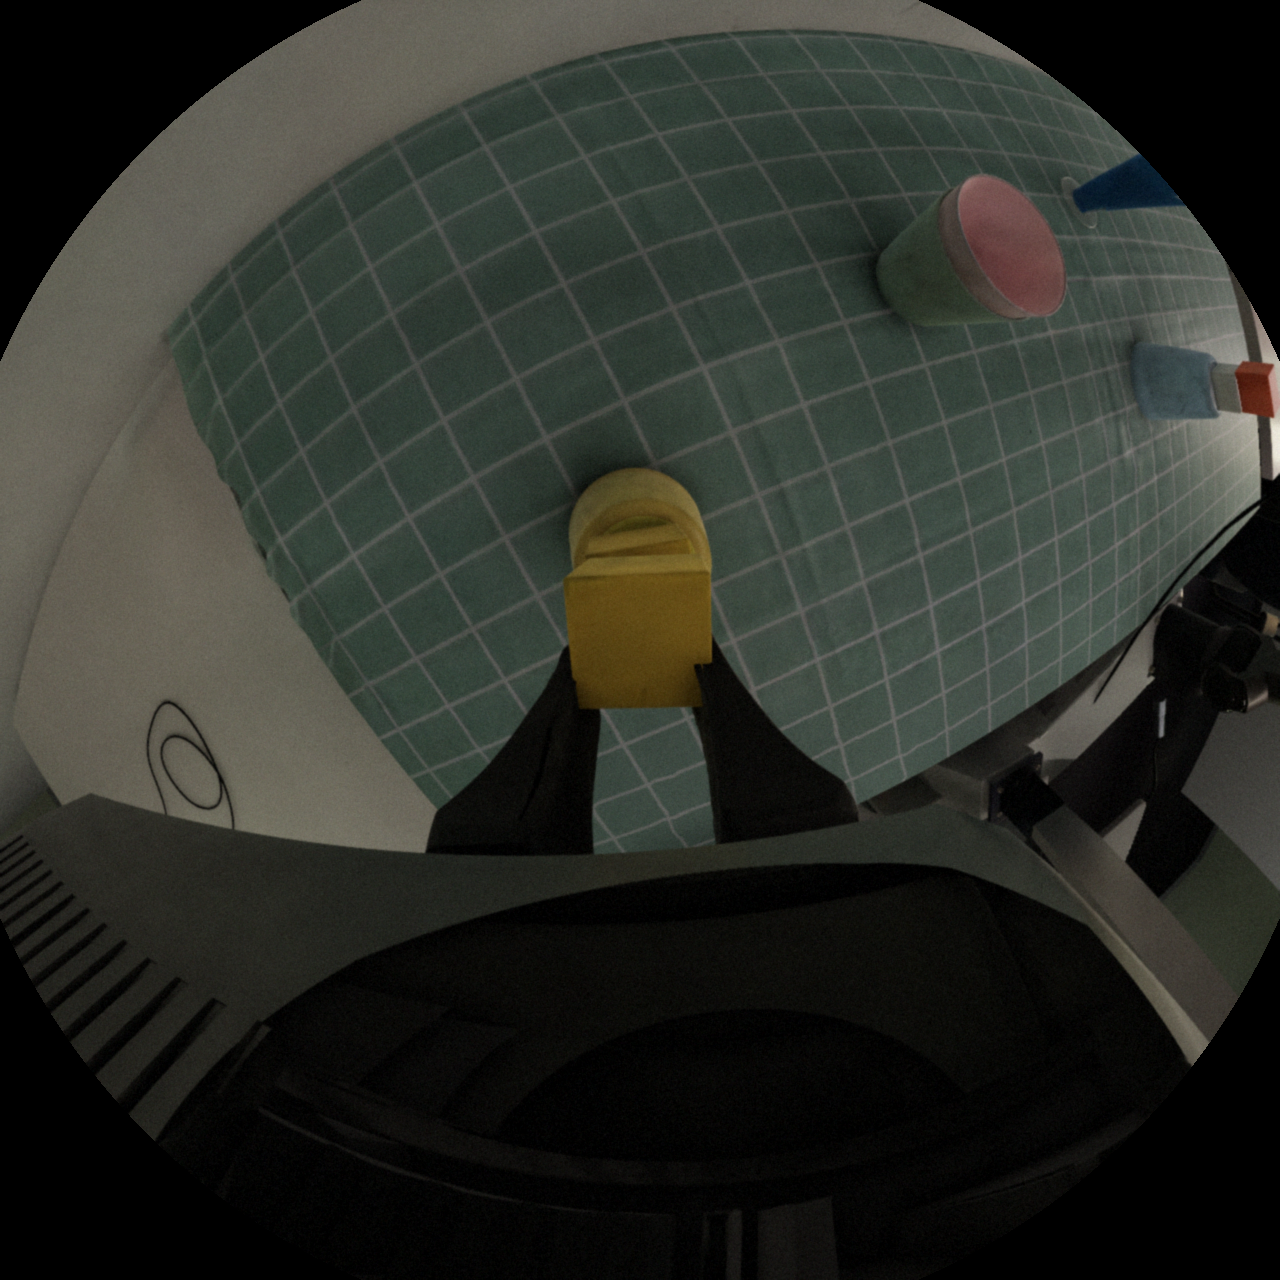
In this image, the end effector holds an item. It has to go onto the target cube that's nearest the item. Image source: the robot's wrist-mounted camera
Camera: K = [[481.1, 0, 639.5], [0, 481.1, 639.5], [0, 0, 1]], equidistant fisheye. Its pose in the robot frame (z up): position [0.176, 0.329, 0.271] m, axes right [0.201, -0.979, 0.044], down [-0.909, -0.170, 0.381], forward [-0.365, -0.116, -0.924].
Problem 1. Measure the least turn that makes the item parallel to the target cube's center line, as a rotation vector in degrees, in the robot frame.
[7, -4, 0]
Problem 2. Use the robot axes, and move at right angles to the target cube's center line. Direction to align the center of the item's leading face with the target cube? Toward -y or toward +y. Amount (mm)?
0 mm
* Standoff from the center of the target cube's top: 13 mm
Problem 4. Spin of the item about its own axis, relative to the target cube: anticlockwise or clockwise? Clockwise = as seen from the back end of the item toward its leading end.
Clockwise
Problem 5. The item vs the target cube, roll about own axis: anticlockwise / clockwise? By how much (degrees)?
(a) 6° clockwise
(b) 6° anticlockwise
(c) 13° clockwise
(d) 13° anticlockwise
a
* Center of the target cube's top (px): (645, 596)
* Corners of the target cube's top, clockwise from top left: (583, 555), (690, 537), (702, 634), (603, 651)
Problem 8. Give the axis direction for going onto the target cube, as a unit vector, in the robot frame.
[0.00, 0.00, -1.00]
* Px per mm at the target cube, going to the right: 3.0
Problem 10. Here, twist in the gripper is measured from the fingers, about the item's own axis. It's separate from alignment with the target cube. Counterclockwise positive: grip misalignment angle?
-5°
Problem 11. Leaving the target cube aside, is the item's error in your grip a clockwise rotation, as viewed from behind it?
Yes
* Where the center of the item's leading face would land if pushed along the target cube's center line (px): (644, 597)
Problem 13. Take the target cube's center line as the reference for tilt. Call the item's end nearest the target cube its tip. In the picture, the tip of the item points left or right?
right
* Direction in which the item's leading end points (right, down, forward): [0.07, -0.30, 0.95]
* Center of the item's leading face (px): (646, 610)
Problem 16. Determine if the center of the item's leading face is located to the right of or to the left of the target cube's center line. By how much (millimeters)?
0 mm
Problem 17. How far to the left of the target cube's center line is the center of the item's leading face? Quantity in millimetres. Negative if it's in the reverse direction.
0
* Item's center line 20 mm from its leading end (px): (643, 628)
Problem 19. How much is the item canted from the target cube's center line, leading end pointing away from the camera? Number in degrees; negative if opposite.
+6
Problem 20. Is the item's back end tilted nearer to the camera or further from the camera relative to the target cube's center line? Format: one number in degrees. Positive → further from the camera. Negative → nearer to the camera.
-6
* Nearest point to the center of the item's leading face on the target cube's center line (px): (647, 608)
